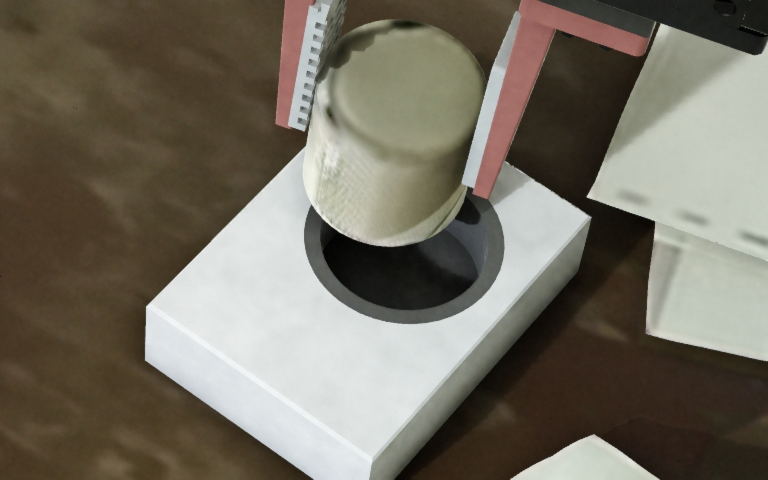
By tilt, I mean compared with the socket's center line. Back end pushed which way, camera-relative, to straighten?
Away from the camera.
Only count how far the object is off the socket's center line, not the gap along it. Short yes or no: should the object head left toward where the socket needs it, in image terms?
No
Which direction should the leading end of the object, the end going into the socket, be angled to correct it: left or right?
right
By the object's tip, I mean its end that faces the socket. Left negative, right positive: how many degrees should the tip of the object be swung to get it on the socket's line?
2°
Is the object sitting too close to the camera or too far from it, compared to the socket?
Too far
